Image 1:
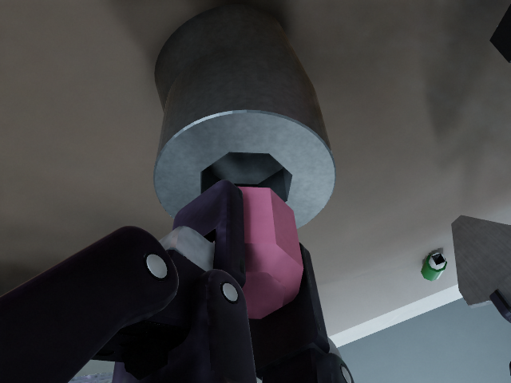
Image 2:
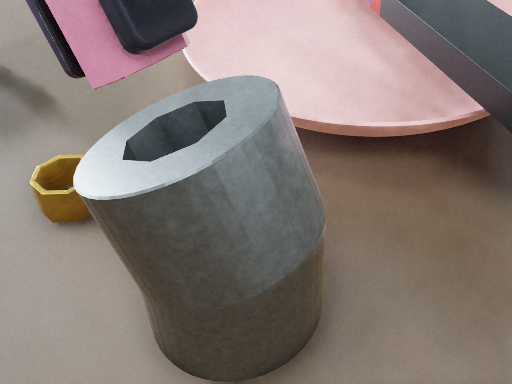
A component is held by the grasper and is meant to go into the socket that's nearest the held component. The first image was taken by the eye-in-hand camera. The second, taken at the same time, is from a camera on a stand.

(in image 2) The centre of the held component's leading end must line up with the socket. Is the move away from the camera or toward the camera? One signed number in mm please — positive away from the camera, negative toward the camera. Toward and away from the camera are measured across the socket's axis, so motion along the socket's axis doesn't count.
-3.2
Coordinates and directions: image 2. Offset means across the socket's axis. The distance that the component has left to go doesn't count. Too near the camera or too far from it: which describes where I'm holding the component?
Too far from it.
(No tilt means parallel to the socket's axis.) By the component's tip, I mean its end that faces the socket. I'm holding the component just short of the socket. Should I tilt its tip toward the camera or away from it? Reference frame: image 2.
Away from the camera.
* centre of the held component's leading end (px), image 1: (247, 222)
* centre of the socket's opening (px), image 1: (245, 187)
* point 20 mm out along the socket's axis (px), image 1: (247, 230)
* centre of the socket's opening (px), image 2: (174, 129)
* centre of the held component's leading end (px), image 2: (143, 65)
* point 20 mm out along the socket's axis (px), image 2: (142, 66)
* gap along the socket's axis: 19.3 mm
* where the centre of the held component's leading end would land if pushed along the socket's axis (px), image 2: (173, 125)
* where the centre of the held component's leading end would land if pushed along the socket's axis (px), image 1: (245, 180)
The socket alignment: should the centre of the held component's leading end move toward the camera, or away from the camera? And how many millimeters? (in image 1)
3.2 mm away
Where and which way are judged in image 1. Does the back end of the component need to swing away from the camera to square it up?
Yes
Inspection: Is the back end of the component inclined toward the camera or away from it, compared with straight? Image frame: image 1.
The back end is inclined 10° toward the camera.
